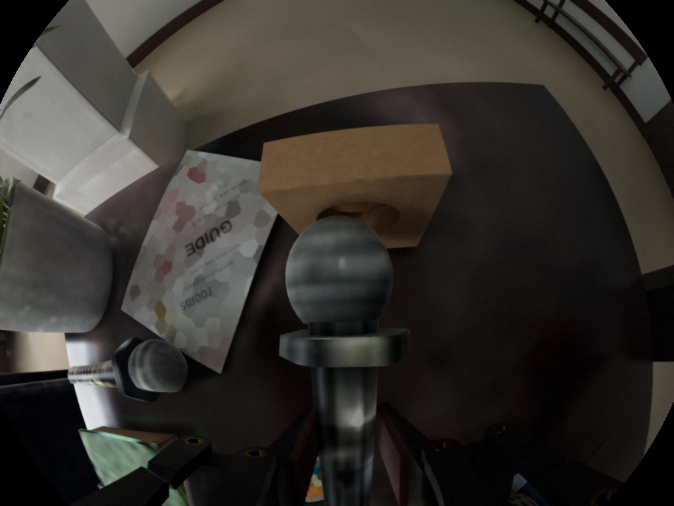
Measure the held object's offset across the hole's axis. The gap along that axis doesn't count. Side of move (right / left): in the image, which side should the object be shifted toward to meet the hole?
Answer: Right

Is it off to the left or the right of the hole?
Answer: left

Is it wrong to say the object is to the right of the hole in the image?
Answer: Yes

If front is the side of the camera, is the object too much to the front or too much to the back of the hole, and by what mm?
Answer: Too much to the front, 15 mm.

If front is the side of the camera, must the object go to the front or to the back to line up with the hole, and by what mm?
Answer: To the back, 15 mm.

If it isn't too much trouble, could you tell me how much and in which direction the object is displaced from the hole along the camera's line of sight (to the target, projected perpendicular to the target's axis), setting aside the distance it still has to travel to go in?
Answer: 15 mm toward the camera
